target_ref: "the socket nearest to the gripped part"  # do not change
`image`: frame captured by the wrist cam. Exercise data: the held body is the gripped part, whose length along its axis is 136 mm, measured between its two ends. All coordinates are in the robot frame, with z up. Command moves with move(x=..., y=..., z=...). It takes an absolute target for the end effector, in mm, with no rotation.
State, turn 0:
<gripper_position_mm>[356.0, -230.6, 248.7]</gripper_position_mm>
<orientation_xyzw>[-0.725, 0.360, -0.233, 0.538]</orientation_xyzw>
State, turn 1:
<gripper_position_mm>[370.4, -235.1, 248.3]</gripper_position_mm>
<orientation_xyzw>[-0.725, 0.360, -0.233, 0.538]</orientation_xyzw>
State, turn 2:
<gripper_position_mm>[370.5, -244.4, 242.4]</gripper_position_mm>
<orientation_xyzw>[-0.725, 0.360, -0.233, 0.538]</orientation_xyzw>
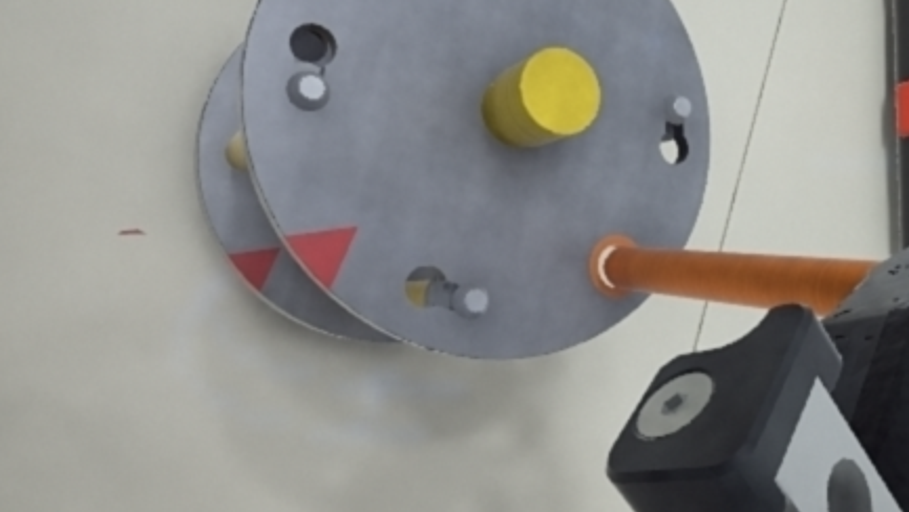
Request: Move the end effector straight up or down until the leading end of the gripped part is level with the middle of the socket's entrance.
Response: move(x=370.5, y=-244.4, z=239.9)
